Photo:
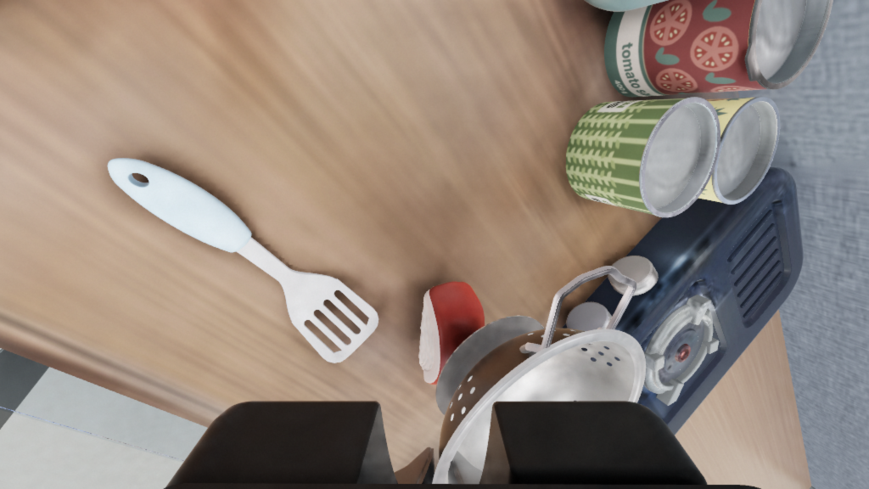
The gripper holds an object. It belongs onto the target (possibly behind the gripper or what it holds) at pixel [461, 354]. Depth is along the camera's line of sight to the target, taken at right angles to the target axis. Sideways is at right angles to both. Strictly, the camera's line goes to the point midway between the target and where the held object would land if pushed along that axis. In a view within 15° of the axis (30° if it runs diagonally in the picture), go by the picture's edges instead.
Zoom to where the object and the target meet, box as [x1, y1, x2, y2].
[430, 270, 630, 470]
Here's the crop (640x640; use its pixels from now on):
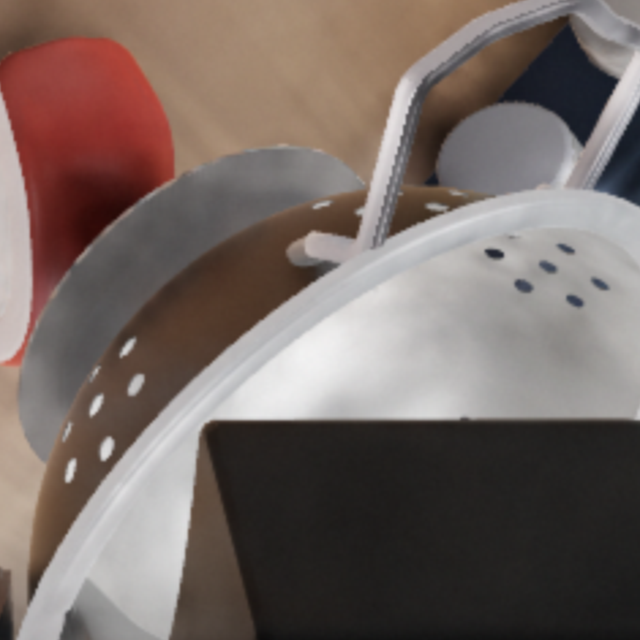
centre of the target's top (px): [99, 269]
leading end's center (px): [204, 319]
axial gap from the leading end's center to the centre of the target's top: 22.9 mm
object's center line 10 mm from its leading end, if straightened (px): [246, 362]
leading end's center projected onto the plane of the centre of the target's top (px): [123, 234]

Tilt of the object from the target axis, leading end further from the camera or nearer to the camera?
nearer

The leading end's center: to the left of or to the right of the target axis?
right

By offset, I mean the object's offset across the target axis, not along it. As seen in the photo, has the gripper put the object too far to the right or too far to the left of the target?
It has put it too far to the right.

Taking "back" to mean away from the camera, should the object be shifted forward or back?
back

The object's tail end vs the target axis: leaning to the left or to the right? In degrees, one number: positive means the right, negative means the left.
-4
